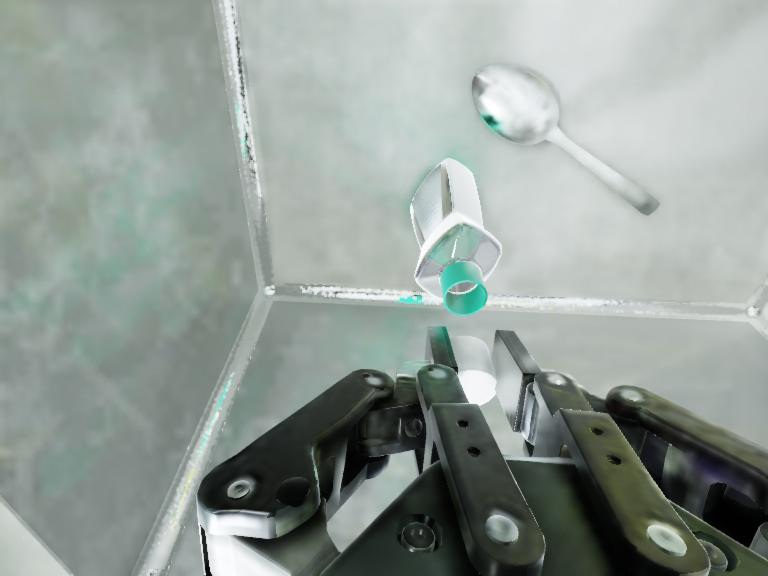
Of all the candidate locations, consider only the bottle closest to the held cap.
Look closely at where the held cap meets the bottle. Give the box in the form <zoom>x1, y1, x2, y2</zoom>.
<zoom>400, 250, 560, 410</zoom>
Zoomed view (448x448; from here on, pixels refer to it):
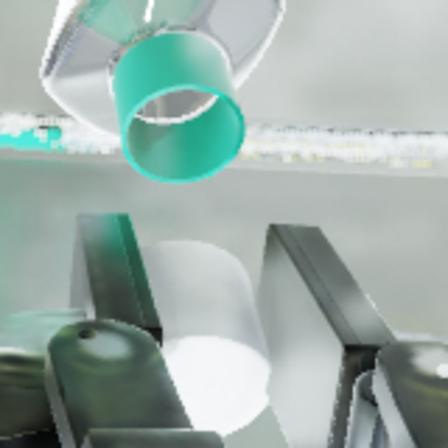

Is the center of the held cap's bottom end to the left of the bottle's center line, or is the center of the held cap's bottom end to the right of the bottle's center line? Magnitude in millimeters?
6.8 mm left

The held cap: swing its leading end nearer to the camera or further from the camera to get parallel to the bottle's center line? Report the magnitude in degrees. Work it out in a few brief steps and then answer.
If it were straight, the held cap would be seen about 46° from end-on
It's seen about 48° from end-on
Its back end leans 48 - 46 = 2° further from the camera, so its leading end points nearer to the camera
=> 2° further

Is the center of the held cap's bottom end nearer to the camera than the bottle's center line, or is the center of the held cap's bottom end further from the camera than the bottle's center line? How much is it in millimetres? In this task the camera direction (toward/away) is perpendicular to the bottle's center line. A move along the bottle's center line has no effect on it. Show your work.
Leading end at (170, 296), bottle at (182, 135)
Gap along the axis ≈ 27.2 mm
Pushed straight on, it lands at (149, 179)
Its miss has a component of 36.5 px further from the camera
Scale that way ≈ 4.71 px/mm
Offset = 36.5 / 4.71 = 7.7 mm
=> 7.7 mm further
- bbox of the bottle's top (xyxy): [121, 85, 245, 183]
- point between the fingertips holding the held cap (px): (185, 293)
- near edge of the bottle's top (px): (173, 86)
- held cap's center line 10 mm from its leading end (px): (181, 347)
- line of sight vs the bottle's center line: 38°
